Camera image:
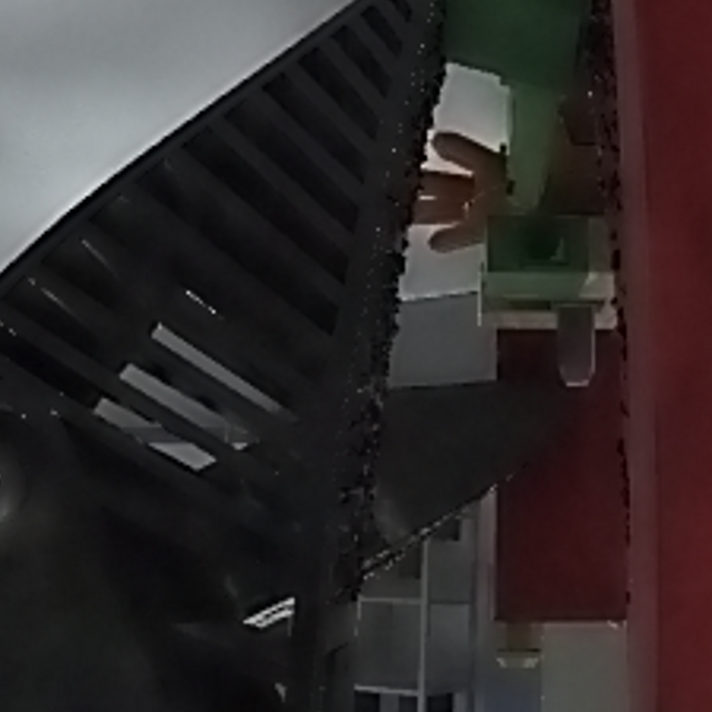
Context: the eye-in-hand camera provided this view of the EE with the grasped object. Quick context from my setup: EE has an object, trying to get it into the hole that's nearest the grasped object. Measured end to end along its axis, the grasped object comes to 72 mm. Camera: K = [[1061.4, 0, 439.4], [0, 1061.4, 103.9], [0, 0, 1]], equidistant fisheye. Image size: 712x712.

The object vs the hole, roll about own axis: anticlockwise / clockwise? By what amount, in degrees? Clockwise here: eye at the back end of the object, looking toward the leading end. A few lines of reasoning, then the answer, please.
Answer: Across its leading end, its midline runs from [512, 201] to [533, 207]
Matched to the hole, that would run from [512, 203] to [534, 204]
So it's rolled about 17° clockwise
Answer: Clockwise, 17°
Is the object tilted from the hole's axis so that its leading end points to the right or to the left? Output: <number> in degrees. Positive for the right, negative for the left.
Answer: 1
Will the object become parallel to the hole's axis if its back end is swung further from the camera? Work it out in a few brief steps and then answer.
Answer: Leading end at [523, 204]
30 mm back along its center line: [537, 95]
If it were straight, that would be at [539, 114]
The difference has a component of 18.3 px further from the camera
At about 7.36 px/mm, that's 18.3 / 7.36 = 2.5 mm
Its back end leans asin(2.5 / 30) = 5° that way, so its leading end points nearer to the camera
Answer: No
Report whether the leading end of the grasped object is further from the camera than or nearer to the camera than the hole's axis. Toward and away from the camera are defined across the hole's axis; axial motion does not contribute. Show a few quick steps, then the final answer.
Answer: Leading end at [523, 204], hole at [545, 244]
Gap along the axis ≈ 2.1 mm
Pushed straight in, it lands at [522, 209]
Its miss has a component of 29.2 px further from the camera
Scale that way ≈ 6.36 px/mm
Offset = 29.2 / 6.36 = 4.6 mm
Answer: Further
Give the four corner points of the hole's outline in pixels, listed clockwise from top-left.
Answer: [524, 227], [566, 228], [566, 261], [524, 260]
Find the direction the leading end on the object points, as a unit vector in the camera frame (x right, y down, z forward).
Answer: [0.01, 0.52, 0.85]
